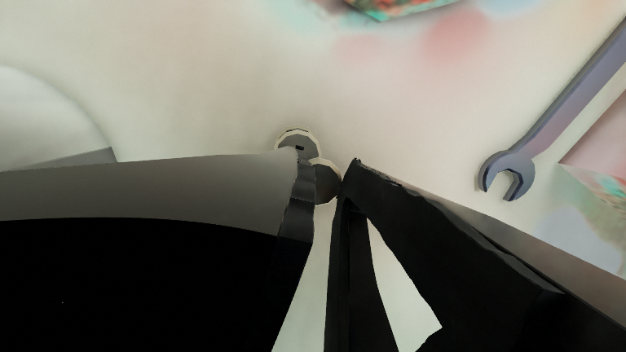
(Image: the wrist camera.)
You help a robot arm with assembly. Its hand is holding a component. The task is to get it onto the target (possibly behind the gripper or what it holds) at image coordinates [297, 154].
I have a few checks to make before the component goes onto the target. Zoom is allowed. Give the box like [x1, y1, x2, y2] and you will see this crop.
[230, 100, 370, 240]
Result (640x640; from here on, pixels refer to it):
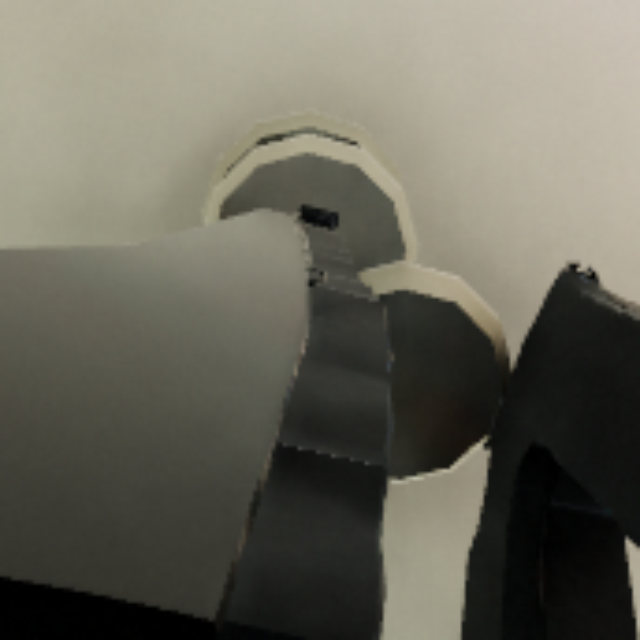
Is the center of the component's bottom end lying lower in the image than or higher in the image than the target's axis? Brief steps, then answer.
Leading end at (397, 365), target at (308, 250)
Gap along the axis ≈ 2.4 mm
Pushed straight on, it lands at (396, 356)
Its miss has a component of 107.1 px down in the image
Scale that way ≈ 13.07 px/mm
Offset = 107.1 / 13.07 = 8.2 mm
=> lower
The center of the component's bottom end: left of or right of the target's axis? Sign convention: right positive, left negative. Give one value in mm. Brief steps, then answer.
Leading end at (397, 365), target at (308, 250)
Gap along the axis ≈ 2.4 mm
Pushed straight on, it lands at (396, 356)
Its miss has a component of 86.6 px right
Scale that way ≈ 13.42 px/mm
Offset = 86.6 / 13.42 = 6.5 mm
=> 6.5
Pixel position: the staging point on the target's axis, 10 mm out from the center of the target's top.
(306, 277)
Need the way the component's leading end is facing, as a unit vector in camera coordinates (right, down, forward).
[-0.04, -0.33, 0.94]
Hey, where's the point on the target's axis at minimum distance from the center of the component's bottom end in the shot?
(308, 256)
